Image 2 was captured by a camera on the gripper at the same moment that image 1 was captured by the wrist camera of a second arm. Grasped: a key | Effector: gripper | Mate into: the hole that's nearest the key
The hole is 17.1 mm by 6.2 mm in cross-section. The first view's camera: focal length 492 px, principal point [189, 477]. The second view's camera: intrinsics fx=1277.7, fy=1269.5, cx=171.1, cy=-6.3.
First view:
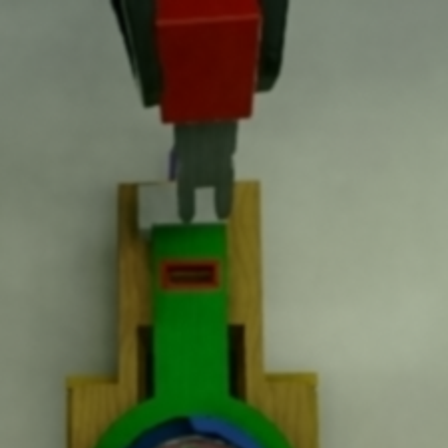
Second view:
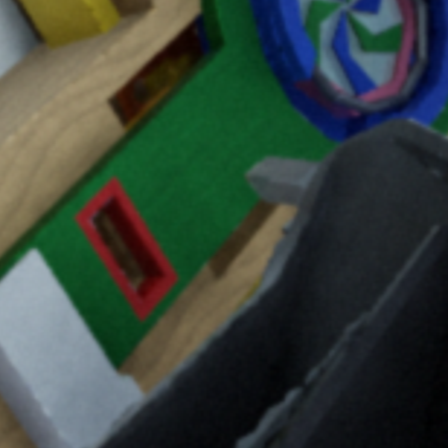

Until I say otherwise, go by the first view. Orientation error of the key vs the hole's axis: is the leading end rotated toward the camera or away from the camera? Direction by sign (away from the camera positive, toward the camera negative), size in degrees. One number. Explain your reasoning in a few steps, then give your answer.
If it were straight, the key would be seen about 31° from end-on
It's seen about 48° from end-on
Its tail end leans 48 - 31 = 17° away from the camera, so its leading end points toward the camera
=> -17
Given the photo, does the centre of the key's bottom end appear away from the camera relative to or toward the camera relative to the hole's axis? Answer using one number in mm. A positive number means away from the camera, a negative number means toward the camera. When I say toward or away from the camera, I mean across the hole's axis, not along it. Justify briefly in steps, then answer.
The first view: leading end at [204, 218], hole at [189, 274]
The second view: leading end at [271, 204], hole at [128, 248]
Let g be the gap along the axis, d the offset away from the first view's camera, and s the offset to the right in the first view
s ≈ 4.8 mm
In the first view it looks 15.5 mm out along the axis: 0.43 g + 0.9 d - 0.03 s = 15.5
In the second view it looks 22.6 mm out along the axis: 0.65 g - 0.64 d - 0.4 s = 22.6
Solving: g = 37.3 mm, d = -0.4 mm
=> -0.4
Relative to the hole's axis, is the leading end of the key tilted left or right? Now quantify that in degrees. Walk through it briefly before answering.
Leading end at [204, 218]
50 mm back along its center line: [205, 16]
If it were straight, that would be at [209, 75]
The difference has a component of 3.5 px left
At about 4.91 px/mm, that's 3.5 / 4.91 = 0.7 mm
Its tail end leans asin(0.7 / 50) = 1° that way, so its leading end points right
=> right, 1 degree
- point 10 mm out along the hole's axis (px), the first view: [189, 261]
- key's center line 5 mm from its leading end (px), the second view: [289, 207]
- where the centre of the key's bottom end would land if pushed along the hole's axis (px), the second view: [115, 225]
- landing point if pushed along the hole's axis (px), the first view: [202, 275]
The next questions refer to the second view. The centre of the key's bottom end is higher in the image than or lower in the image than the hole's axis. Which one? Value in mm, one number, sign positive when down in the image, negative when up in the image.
-4.3
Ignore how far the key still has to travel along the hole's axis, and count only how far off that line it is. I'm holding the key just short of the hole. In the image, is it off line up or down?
up
